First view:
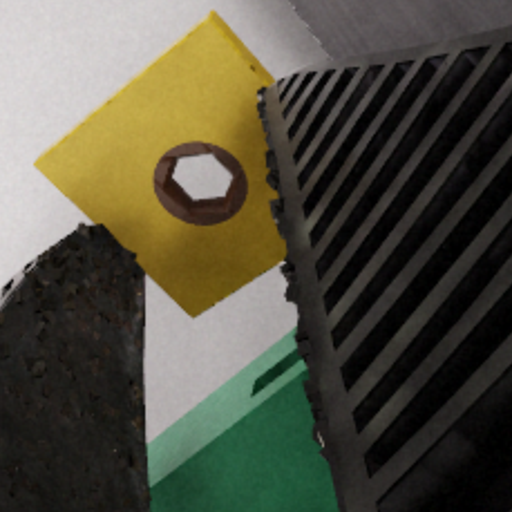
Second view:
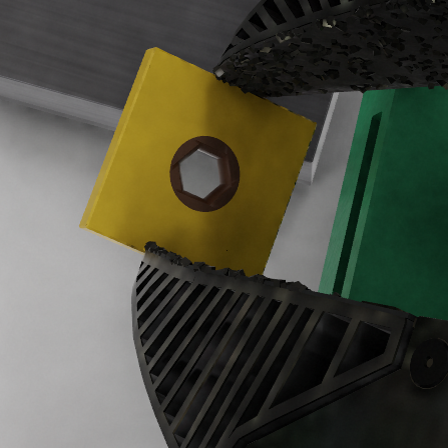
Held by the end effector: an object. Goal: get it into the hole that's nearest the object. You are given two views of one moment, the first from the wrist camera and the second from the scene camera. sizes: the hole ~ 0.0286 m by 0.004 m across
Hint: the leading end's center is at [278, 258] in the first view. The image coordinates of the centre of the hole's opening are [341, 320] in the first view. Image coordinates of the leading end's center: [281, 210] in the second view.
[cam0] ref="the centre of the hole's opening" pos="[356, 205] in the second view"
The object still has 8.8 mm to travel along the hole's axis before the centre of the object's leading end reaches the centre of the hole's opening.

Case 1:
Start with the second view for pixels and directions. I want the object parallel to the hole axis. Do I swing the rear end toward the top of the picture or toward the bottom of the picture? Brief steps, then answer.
Leading end at [281, 210]
20 mm back along its center line: [164, 158]
If it were straight, that would be at [154, 171]
The difference has a component of 15.4 px toward the top of the picture
At about 6.9 px/mm, that's 15.4 / 6.9 = 2.2 mm
Its rear end leans asin(2.2 / 20) = 6° that way, so its leading end points toward the bottom of the picture
=> down
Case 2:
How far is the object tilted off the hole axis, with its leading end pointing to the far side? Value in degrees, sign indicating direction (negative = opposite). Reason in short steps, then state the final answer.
If it were straight, the object would be seen about 74° from end-on
It's seen about 66° from end-on
Its rear end leans 74 - 66 = 8° to the near side, so its leading end points to the far side
=> 8
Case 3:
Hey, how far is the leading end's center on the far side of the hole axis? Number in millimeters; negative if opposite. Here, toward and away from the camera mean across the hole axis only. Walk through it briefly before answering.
The second view: leading end at [281, 210], hole at [356, 205]
The first view: leading end at [278, 258], hole at [341, 320]
Let g be the gap along the axis, d the offset away from the second view's camera, and s the offset downward in the second view
s ≈ 4.0 mm
In the second view it looks 10.1 mm out along the axis: 0.95 g + 0.31 d = 10.1
In the first view it looks -0.2 mm across the axis (right is positive): 0.57 d - 0.82 s = -0.2
Solving: g = 8.9 mm, d = 5.4 mm
=> 5.4
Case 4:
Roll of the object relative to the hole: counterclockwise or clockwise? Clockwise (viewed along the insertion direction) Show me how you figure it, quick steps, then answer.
Across its leading end, its midline runs from [249, 299] to [313, 123]
Matched to the hole, that would run from [253, 299] to [308, 124]
So it's rolled about 6° clockwise
=> clockwise
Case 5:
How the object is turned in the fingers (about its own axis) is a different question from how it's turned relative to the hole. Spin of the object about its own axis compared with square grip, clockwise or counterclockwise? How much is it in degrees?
clockwise, 1°
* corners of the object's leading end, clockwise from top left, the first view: [196, 304], [371, 190], [372, 204], [192, 320]
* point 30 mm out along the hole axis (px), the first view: [158, 132]
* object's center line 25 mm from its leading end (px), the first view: [137, 109]
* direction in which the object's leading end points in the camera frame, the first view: [0.65, 0.69, 0.31]
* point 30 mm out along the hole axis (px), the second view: [162, 144]
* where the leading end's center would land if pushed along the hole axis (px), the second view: [336, 227]
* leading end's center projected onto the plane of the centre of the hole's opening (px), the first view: [327, 308]
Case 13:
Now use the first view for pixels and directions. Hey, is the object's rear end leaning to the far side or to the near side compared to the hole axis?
near side
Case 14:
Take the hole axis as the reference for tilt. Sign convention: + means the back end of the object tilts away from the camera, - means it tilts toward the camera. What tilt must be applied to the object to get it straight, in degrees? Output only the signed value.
+10
